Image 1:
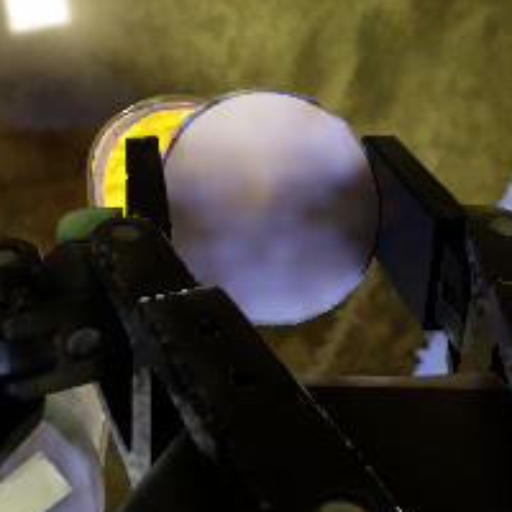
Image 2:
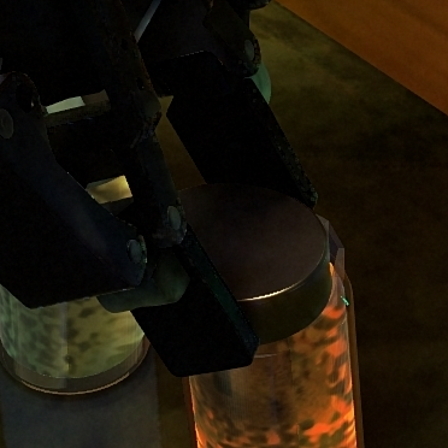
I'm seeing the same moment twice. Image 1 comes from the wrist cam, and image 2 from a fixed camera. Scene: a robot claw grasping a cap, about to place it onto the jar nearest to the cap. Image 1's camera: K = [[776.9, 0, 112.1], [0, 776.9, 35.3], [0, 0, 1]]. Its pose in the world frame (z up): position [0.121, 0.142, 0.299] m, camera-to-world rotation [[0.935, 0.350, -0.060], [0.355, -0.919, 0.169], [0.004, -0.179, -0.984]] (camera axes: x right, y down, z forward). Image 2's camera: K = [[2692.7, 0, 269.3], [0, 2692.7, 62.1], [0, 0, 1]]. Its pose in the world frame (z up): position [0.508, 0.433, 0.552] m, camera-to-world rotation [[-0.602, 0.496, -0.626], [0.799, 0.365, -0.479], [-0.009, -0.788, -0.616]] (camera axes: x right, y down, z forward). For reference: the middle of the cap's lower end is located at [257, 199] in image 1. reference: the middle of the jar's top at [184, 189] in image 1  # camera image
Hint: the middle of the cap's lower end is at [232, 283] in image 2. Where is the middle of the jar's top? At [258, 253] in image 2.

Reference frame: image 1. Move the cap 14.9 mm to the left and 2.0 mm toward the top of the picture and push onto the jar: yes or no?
No. Tilt the cap's rear end 3° to the right, pivoting on its leading end. Then make that move, and guide it straight on.
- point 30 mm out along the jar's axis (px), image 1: [201, 192]
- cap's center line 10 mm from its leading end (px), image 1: [264, 200]
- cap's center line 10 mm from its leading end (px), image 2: [231, 249]
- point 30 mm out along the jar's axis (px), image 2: [257, 155]
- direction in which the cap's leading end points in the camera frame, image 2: [-0.01, 0.82, 0.57]
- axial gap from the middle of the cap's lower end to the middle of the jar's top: 3.2 mm
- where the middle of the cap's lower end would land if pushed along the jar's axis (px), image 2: [232, 293]
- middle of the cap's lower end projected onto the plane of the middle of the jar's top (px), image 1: [254, 199]
